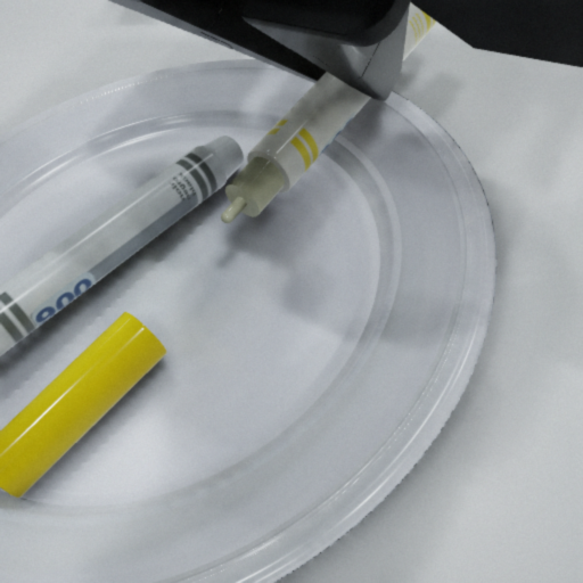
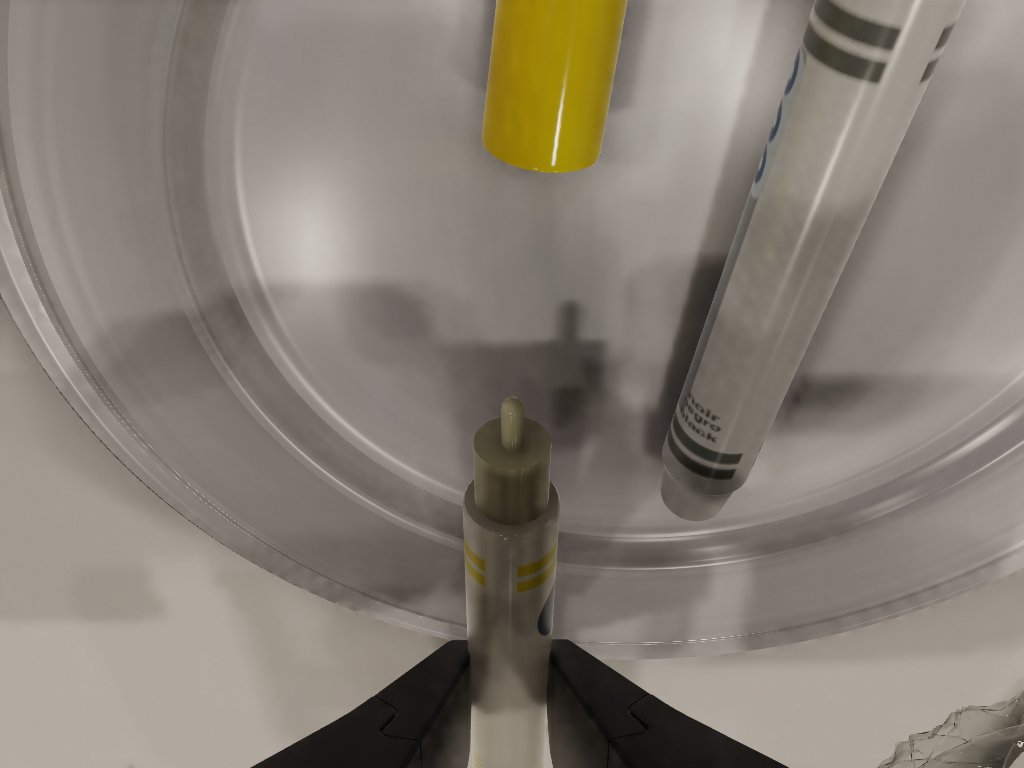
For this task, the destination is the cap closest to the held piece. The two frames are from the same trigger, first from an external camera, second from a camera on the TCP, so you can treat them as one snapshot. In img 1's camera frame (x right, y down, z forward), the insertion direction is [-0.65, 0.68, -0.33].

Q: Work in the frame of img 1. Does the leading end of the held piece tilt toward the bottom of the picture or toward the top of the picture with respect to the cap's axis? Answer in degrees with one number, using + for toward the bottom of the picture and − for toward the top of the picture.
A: 4

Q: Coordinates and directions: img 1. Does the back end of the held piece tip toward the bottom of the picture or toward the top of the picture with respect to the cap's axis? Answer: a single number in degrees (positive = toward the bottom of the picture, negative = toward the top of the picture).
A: -4

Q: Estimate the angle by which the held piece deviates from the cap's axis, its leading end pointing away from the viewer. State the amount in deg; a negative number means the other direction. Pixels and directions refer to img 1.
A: -5

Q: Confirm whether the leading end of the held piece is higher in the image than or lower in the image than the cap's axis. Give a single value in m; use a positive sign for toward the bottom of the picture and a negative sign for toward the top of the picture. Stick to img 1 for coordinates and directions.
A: -0.0065

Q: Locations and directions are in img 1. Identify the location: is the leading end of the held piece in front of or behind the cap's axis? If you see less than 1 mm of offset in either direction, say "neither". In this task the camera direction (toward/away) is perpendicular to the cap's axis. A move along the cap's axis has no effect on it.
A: In front

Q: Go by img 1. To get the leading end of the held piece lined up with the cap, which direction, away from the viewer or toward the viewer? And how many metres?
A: Away, 0.0069 m
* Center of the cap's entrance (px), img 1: (145, 332)
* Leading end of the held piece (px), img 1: (223, 221)
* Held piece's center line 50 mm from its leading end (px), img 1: (332, 102)
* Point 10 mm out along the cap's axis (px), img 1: (175, 304)
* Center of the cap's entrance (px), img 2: (541, 145)
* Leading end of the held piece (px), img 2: (513, 399)
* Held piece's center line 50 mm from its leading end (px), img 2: (509, 624)
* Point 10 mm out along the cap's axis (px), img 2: (530, 218)
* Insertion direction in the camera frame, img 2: [0.11, -0.77, -0.62]
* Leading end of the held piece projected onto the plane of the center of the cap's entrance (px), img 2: (545, 182)
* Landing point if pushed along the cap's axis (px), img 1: (129, 310)

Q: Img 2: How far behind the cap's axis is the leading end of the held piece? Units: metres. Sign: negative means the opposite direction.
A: -0.0094

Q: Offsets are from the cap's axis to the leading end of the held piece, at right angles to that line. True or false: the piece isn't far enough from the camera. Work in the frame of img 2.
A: True

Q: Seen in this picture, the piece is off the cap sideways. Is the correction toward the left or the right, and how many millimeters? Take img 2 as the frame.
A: Toward the left, 1.1 mm

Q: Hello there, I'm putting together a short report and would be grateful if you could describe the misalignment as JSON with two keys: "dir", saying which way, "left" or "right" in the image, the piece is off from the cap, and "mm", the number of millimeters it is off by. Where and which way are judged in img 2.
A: {"dir": "right", "mm": 1.1}
